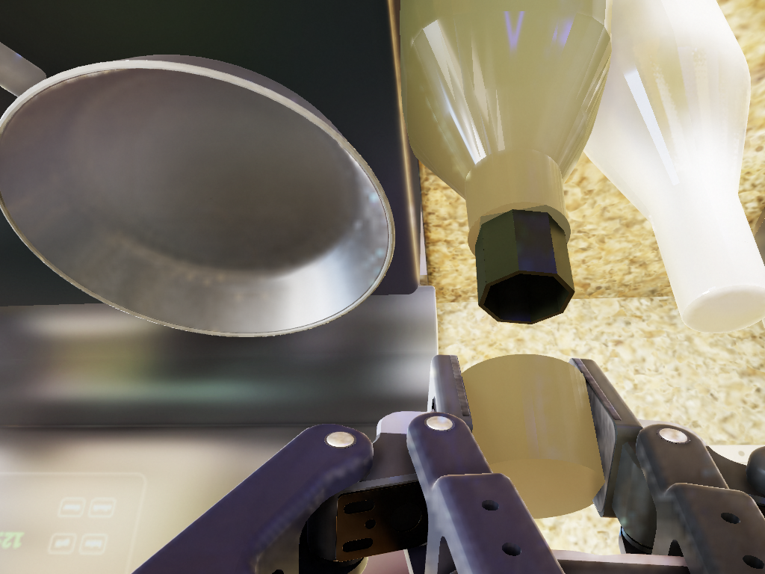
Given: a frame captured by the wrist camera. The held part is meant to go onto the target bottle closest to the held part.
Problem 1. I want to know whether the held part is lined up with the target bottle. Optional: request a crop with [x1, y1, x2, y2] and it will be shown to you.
[370, 180, 730, 540]
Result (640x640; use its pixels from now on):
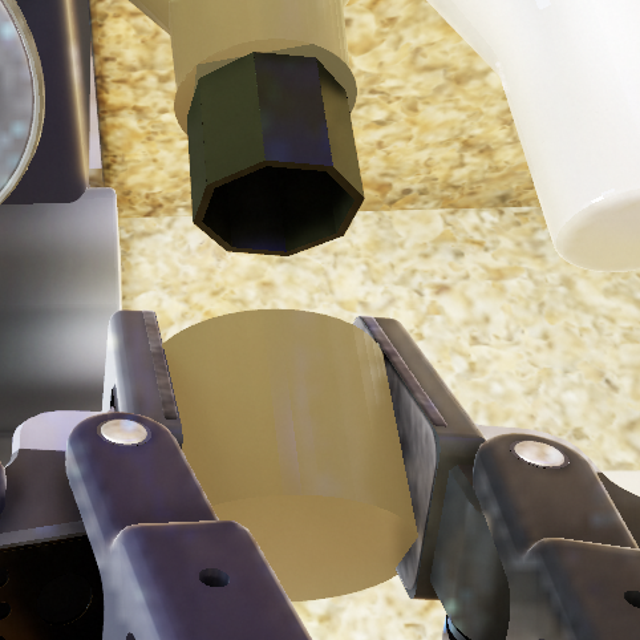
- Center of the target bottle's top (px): (276,211)
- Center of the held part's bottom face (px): (262,372)
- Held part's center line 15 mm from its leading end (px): (274,473)
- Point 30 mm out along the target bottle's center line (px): (296,382)
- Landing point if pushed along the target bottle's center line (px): (245,186)
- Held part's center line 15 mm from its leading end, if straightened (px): (272,477)

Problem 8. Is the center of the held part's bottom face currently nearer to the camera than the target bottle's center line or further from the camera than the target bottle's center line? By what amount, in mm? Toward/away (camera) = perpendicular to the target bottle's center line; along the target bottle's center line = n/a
7.2 mm nearer

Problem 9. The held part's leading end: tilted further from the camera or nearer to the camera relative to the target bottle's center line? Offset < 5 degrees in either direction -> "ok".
ok

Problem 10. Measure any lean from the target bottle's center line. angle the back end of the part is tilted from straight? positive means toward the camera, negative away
+4°
